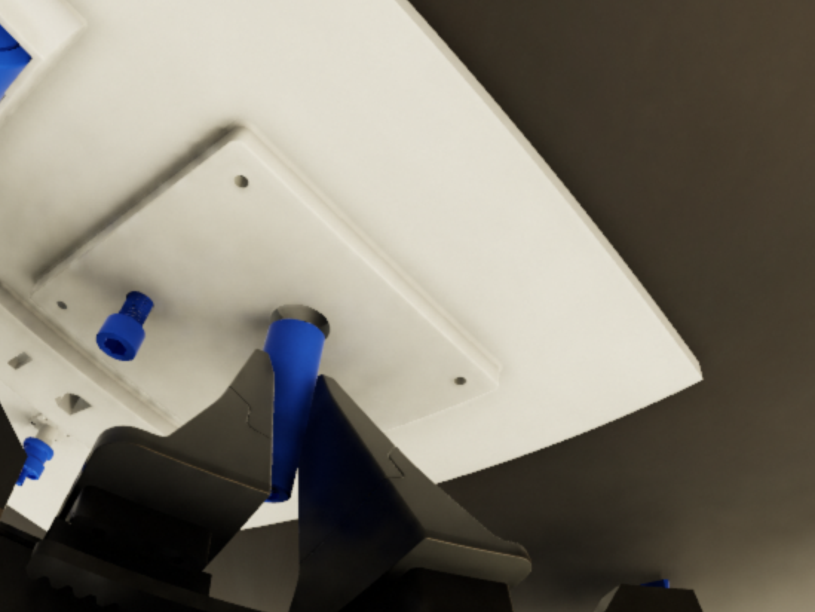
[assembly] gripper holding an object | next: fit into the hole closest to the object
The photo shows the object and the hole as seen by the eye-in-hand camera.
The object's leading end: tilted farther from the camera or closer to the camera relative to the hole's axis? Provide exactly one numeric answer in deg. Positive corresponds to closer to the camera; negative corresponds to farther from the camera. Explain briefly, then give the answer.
If it were straight, the object would be seen about 50° from end-on
It's seen about 58° from end-on
Its rear end leans 58 - 50 = 8° farther from the camera, so its leading end points closer to the camera
=> 8
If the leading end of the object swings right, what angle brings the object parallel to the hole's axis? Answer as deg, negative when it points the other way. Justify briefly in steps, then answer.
Leading end at [296, 333]
30 mm back along its center line: [274, 427]
If it were straight, that would be at [270, 418]
The difference has a component of 6.0 px right
At about 3.94 px/mm, that's 6.0 / 3.94 = 1.5 mm
Its rear end leans asin(1.5 / 30) = 3° that way, so its leading end points left
=> 3
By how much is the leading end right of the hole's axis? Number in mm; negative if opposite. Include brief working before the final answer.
Leading end at [296, 333], hole at [299, 325]
Gap along the axis ≈ 3.1 mm
Pushed straight in, it lands at [299, 325]
Its miss has a component of 0.5 px left
Scale that way ≈ 3.52 px/mm
Offset = 0.5 / 3.52 = 0.1 mm
=> -0.1
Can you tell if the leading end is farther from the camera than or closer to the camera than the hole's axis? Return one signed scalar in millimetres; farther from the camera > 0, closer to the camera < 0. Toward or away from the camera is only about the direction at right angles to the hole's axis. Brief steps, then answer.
Leading end at [296, 333], hole at [299, 325]
Gap along the axis ≈ 3.1 mm
Pushed straight in, it lands at [299, 325]
Its miss has a component of 0.5 px farther from the camera
Scale that way ≈ 2.25 px/mm
Offset = 0.5 / 2.25 = 0.2 mm
=> 0.2
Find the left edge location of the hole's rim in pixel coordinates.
[270, 317]
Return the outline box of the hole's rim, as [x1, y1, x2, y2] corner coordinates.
[270, 304, 329, 345]
